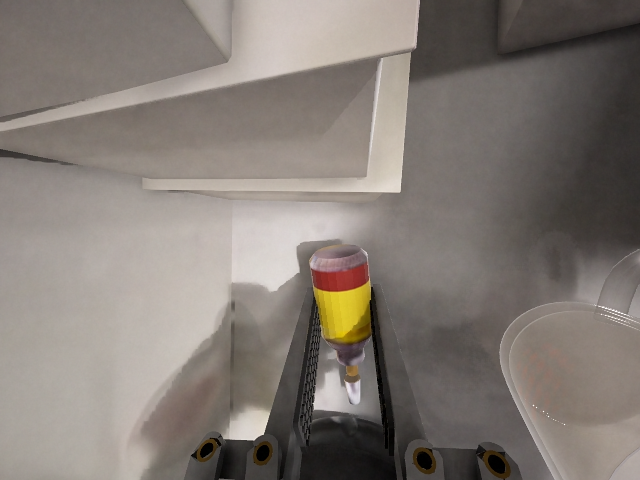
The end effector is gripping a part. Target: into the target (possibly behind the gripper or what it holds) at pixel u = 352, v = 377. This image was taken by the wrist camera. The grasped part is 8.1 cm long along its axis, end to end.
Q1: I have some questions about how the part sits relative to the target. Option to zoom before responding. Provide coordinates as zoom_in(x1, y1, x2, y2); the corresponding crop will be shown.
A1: zoom_in(300, 320, 400, 420)
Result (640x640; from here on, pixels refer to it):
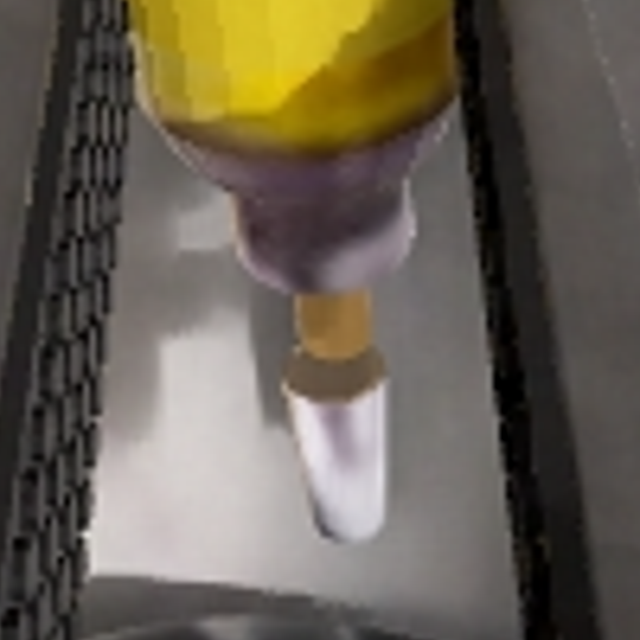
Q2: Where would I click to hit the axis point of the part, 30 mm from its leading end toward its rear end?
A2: (302, 65)
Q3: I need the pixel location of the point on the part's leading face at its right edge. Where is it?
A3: (374, 328)
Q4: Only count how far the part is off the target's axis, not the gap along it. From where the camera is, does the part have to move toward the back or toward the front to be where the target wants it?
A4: back
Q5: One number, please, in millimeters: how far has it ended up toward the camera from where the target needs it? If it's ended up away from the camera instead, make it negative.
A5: +4.4 mm
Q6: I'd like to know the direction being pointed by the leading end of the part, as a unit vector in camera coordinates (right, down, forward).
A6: [0.14, 0.96, 0.23]
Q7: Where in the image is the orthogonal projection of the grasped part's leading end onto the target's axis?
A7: (326, 304)
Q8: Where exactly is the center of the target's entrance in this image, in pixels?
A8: (333, 369)
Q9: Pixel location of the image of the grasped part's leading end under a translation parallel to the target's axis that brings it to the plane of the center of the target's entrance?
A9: (343, 397)
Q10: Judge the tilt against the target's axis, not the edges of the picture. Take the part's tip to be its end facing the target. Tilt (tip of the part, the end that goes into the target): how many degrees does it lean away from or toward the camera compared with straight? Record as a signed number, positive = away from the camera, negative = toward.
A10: 7°
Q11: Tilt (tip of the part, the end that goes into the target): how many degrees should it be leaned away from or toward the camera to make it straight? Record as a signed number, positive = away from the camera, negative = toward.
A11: -7°
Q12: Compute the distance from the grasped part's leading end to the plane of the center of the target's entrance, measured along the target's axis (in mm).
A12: 7.1 mm
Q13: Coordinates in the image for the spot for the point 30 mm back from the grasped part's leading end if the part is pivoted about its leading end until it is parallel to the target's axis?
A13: (306, 44)
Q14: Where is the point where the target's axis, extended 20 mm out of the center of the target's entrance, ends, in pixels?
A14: (314, 185)
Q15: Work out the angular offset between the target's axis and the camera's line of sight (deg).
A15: 54 deg
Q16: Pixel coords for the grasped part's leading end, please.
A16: (336, 331)
